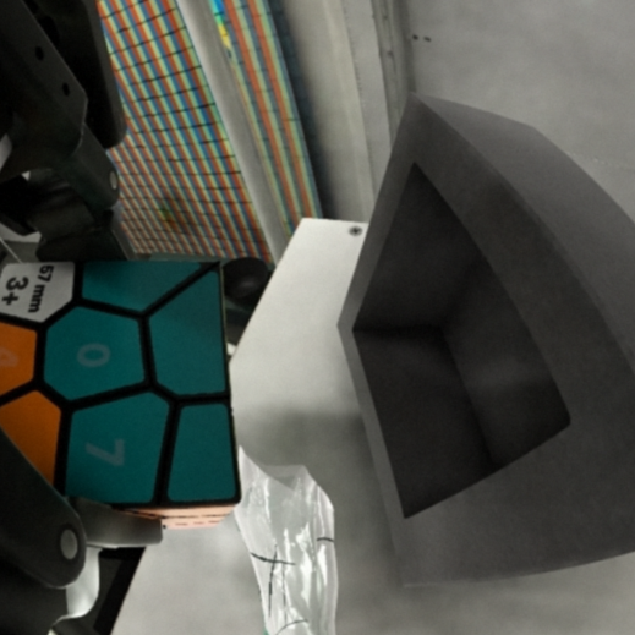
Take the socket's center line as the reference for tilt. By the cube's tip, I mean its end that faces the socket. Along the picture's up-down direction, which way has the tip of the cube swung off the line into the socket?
Downward

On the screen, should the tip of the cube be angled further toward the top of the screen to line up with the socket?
Yes

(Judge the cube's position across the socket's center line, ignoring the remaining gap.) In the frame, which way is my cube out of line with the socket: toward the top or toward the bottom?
bottom

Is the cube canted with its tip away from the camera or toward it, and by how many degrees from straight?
Tip away from the camera, 7°

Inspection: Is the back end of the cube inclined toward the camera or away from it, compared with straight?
The back end is inclined 7° toward the camera.

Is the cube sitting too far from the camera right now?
Yes
